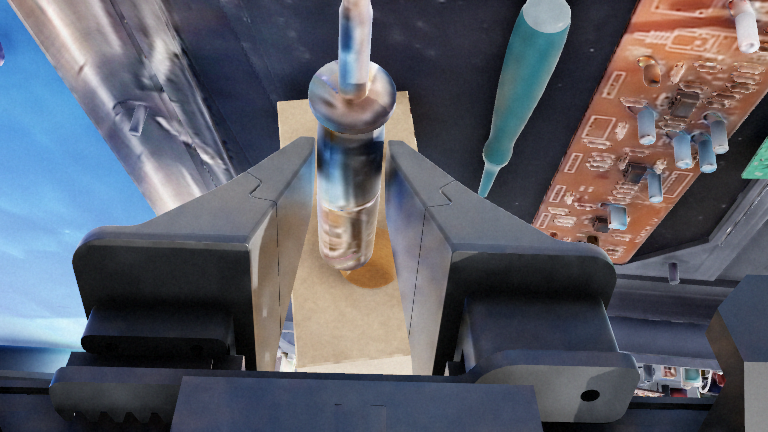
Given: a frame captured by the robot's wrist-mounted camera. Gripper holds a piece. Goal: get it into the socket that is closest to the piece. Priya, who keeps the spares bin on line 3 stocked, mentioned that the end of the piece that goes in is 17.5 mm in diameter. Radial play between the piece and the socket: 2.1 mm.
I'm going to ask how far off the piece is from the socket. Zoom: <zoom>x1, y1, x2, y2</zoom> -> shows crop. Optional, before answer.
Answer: <zoom>230, 110, 440, 320</zoom>
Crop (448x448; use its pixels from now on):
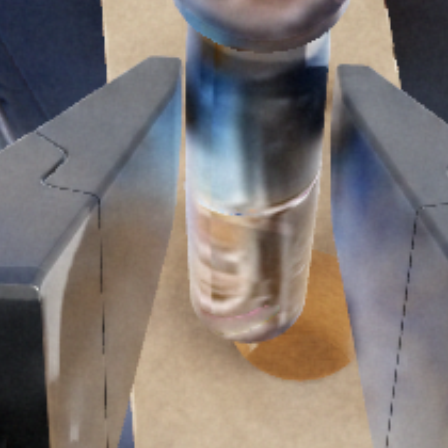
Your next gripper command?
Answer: Shift the piece 7.7 mm right and 2.3 mm toward the camera. Then slide it straight in.
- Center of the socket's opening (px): (299, 313)
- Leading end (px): (248, 294)
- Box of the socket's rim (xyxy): [227, 248, 372, 380]
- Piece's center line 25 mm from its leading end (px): (251, 214)
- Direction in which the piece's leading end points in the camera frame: [-0.06, 0.47, 0.88]
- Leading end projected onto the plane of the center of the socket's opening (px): (248, 299)
